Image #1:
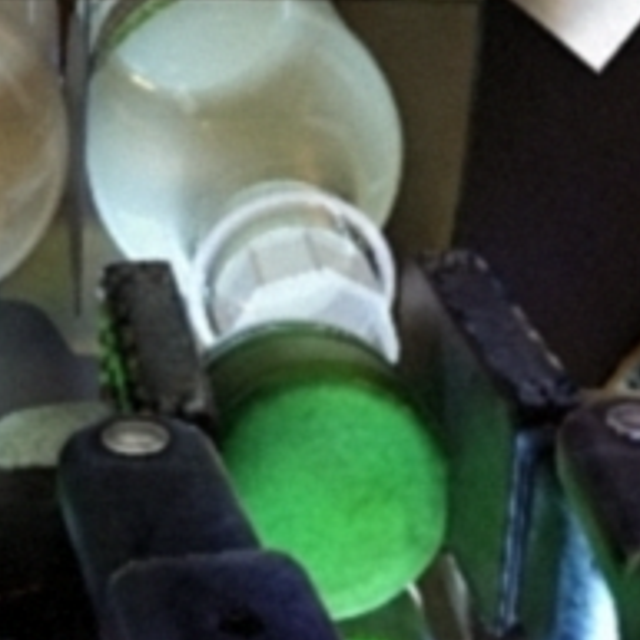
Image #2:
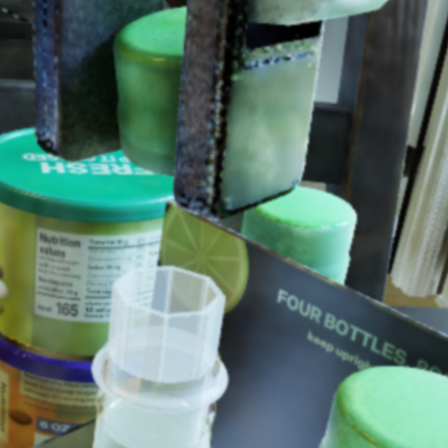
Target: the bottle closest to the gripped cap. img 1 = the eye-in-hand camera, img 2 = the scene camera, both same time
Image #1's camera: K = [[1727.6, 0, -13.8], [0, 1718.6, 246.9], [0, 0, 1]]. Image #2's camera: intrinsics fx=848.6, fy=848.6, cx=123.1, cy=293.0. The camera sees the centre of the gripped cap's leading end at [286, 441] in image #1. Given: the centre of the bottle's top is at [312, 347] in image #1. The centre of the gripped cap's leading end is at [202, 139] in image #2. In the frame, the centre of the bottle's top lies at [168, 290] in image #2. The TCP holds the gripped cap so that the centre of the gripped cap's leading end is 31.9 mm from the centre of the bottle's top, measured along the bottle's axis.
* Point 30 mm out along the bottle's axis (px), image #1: [357, 474]
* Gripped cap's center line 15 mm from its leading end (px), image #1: [315, 487]
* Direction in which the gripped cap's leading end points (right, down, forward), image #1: [0.00, -0.18, 0.98]
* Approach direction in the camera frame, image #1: [0.02, -0.38, 0.92]
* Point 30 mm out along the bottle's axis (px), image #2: [186, 132]
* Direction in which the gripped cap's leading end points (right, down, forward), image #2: [0.10, 0.81, 0.58]
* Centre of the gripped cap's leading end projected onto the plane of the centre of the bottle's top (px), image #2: [180, 315]
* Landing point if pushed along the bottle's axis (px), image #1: [248, 309]
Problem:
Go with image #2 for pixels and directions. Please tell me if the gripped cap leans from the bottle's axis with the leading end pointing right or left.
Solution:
Right
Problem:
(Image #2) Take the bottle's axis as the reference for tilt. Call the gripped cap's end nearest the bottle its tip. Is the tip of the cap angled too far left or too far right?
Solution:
Too far right
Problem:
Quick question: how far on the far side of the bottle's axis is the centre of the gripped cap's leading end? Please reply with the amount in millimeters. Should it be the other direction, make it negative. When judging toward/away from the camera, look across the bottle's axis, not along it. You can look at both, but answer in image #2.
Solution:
-8.8
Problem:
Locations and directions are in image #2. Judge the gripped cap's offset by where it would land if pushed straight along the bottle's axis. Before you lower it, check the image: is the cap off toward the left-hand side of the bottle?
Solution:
No
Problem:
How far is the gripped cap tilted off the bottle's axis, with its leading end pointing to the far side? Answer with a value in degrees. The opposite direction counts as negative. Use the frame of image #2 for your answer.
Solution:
9
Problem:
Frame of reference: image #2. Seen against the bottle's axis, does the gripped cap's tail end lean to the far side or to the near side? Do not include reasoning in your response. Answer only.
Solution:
Near side
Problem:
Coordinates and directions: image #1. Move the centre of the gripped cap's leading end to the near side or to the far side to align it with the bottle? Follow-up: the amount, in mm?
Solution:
Far side, 7.3 mm
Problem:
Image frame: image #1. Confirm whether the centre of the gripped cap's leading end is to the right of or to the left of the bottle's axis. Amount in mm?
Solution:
Left, 5.7 mm
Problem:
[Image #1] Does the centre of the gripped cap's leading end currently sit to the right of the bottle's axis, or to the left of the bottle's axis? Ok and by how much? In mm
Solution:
Left, 5.7 mm
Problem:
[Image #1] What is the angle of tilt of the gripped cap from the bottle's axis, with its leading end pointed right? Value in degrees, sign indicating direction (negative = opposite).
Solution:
-5
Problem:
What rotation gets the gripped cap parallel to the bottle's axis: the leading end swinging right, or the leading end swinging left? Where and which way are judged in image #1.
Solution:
Right
